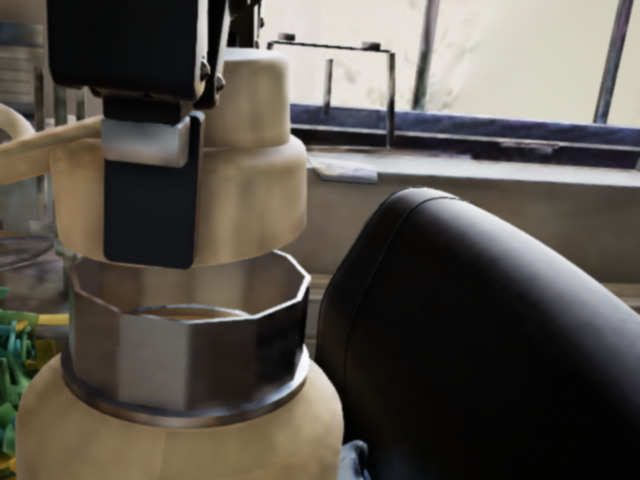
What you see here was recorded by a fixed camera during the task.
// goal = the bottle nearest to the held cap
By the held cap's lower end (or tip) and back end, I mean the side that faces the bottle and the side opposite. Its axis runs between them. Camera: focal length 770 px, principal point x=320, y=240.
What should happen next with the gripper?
Swing the held cap's back end 5° right, pivoting on its lower end. Move the held cap 2.5 mm right and 21.5 mm towards the camera. Then guide it straight on.
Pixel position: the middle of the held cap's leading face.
x=185, y=225
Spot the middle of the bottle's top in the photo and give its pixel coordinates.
x=192, y=271
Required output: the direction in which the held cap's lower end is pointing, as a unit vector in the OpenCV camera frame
[-0.01, 0.95, 0.32]
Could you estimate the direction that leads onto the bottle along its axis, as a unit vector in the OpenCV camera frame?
[-0.10, 0.94, 0.32]
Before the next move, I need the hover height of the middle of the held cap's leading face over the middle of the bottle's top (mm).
5.6 mm
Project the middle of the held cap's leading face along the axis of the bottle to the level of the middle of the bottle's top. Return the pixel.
x=184, y=243
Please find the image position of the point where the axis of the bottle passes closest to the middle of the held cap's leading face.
x=193, y=251
